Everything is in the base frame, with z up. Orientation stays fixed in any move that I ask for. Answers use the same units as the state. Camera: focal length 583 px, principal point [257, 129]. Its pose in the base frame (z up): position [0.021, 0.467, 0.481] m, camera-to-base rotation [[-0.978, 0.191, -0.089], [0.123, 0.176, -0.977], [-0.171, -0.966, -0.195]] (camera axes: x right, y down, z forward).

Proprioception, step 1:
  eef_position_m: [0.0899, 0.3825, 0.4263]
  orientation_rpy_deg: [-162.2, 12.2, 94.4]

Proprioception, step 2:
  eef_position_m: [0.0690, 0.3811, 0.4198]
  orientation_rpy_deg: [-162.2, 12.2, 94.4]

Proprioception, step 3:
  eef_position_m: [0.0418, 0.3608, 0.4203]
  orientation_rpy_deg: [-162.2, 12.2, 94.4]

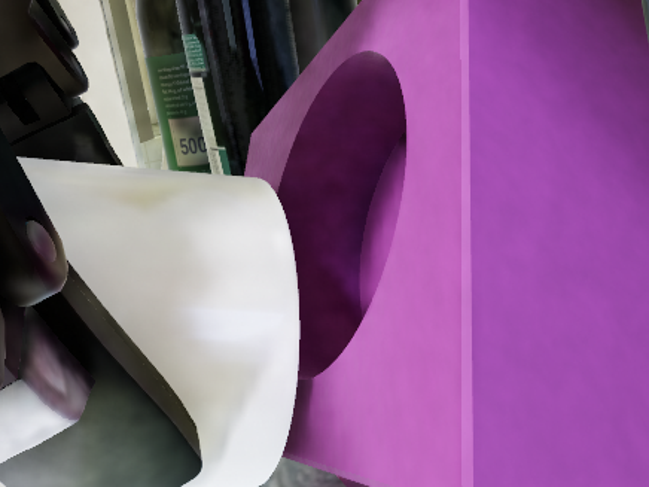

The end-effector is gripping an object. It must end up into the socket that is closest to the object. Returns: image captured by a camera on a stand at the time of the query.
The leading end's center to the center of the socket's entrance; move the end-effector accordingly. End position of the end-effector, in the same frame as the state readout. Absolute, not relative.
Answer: [0.0251, 0.3648, 0.4424]
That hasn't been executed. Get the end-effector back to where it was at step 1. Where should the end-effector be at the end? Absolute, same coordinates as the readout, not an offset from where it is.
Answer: [0.0899, 0.3825, 0.4263]
